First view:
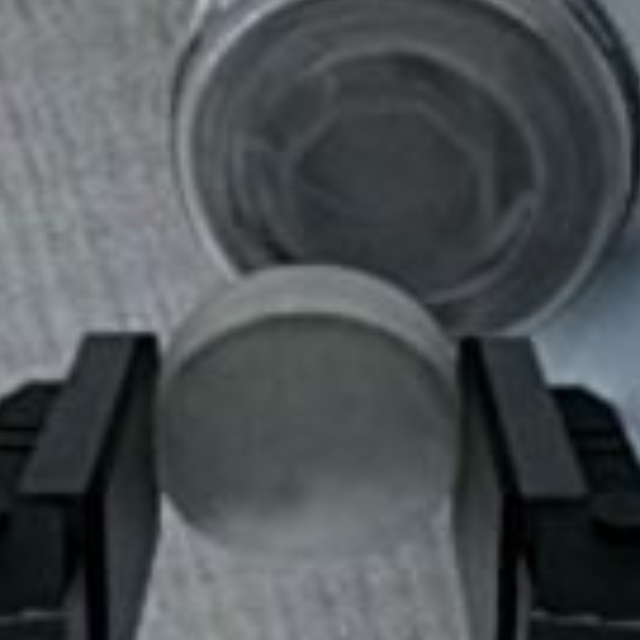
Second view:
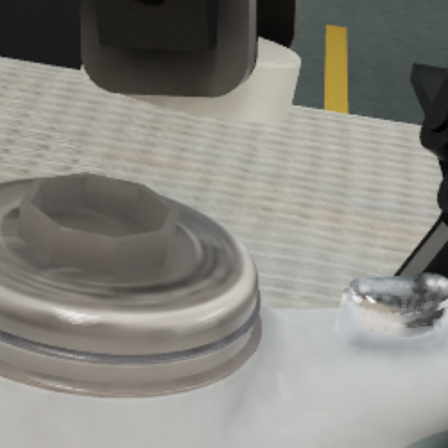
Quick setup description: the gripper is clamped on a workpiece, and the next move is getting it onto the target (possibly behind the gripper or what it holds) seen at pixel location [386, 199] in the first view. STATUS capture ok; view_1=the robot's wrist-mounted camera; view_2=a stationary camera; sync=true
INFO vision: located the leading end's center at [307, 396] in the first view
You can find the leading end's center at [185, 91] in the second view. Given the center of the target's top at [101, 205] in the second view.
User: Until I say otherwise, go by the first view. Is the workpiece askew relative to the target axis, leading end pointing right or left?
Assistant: Left
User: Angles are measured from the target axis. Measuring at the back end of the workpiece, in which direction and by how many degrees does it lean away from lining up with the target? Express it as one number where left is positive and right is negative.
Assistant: -10°
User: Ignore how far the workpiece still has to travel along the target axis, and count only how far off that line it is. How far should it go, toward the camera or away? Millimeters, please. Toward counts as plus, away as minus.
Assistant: +11.9 mm
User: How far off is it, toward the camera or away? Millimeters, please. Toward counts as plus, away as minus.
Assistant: -11.9 mm
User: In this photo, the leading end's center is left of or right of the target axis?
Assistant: Left
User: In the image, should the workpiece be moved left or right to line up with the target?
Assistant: Right
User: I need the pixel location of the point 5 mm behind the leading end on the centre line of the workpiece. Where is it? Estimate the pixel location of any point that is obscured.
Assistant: [307, 426]
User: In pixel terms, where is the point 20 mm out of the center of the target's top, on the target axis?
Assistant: [358, 291]
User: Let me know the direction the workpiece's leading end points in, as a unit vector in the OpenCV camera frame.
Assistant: [-0.03, -0.42, 0.91]
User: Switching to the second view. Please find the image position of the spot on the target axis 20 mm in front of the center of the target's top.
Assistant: [118, 81]
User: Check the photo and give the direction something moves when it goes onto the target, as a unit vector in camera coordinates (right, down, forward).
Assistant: [-0.17, 0.84, 0.52]
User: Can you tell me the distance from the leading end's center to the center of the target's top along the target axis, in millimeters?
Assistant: 22.5
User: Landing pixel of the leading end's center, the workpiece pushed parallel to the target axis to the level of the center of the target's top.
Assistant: [162, 234]
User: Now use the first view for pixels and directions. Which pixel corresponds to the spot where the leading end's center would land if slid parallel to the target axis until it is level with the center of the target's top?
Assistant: [343, 284]
